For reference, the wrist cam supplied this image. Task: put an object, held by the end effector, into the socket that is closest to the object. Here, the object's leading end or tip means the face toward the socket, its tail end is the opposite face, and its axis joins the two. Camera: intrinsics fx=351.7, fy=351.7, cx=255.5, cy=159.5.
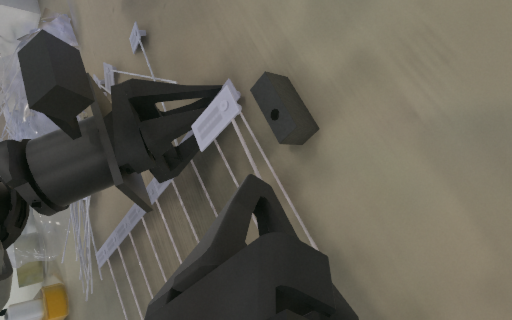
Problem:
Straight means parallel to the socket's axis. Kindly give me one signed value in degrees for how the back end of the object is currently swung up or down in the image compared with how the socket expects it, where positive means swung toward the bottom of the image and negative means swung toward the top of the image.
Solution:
-6.0°
